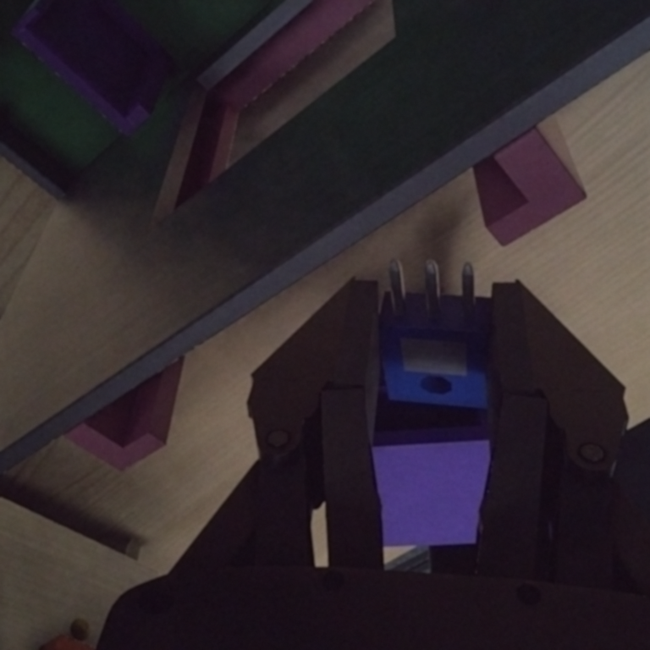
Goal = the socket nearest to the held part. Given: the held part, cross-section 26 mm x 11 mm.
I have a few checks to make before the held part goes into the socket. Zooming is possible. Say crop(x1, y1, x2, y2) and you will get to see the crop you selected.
crop(240, 190, 580, 530)
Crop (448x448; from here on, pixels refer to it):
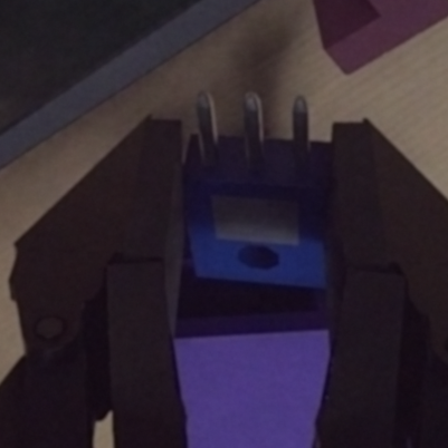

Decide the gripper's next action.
Tilt the held part's rear end 8° away from the camera, pivoting on its leading end. Twist it 12° counterclockwise, as seen from its rear end. Move the held part 5.8 mm left and 5.4 mm toward the camera. Then slide it straight in.

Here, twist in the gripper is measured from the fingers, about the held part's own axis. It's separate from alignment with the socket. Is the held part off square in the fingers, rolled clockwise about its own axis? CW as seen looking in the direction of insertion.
yes

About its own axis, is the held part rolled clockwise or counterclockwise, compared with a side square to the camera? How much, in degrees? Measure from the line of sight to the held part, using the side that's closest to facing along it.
10° clockwise

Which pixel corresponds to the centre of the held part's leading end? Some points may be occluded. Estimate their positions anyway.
(263, 260)

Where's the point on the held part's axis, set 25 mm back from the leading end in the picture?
(258, 183)

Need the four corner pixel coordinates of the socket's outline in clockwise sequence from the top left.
(158, 260), (309, 250), (318, 310), (159, 320)

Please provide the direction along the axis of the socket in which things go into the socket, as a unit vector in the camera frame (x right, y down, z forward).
[0.12, 0.73, 0.67]

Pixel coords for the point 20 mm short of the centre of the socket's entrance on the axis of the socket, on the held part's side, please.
(231, 214)

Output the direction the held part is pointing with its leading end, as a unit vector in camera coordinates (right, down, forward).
[0.15, 0.62, 0.77]

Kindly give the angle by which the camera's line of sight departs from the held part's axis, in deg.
34

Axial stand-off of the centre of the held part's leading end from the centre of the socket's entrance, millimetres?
1.0 mm

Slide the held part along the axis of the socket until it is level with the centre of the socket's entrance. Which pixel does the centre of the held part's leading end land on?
(263, 263)
